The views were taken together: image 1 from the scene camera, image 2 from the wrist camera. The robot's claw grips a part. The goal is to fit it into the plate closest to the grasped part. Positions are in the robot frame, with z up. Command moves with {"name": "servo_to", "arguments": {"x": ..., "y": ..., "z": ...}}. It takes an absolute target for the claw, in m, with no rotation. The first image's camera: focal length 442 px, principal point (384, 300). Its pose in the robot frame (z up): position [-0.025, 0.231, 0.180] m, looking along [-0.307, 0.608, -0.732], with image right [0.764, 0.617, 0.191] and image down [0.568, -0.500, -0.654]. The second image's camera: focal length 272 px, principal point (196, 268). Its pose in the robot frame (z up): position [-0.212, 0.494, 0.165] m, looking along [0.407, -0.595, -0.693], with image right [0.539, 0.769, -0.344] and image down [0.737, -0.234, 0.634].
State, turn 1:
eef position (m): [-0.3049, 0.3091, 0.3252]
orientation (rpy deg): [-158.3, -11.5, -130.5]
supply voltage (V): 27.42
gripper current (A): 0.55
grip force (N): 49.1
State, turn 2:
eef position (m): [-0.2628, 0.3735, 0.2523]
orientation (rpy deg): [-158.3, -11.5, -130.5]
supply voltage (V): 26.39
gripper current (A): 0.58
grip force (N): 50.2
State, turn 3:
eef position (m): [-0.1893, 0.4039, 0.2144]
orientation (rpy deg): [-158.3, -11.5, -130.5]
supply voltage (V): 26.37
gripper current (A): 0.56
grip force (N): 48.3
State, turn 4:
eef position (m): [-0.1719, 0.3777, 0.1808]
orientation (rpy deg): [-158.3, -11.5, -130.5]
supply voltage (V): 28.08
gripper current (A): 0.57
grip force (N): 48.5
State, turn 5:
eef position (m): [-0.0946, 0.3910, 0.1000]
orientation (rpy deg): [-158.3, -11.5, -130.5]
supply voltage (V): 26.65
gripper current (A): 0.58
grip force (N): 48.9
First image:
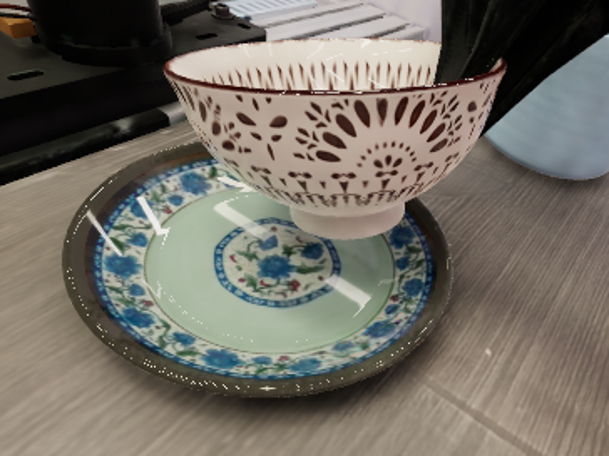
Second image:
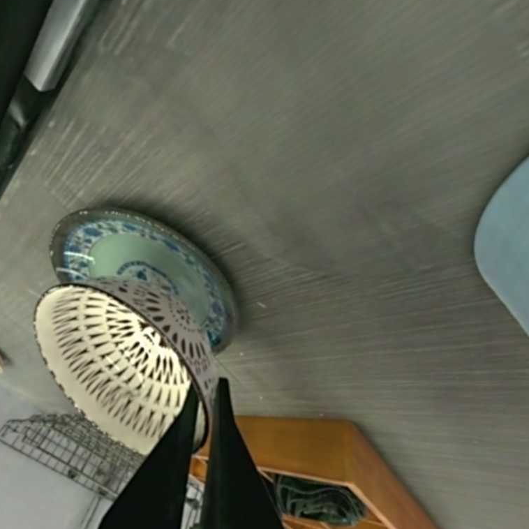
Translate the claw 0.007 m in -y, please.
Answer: {"name": "servo_to", "arguments": {"x": -0.0946, "y": 0.3840, "z": 0.1000}}
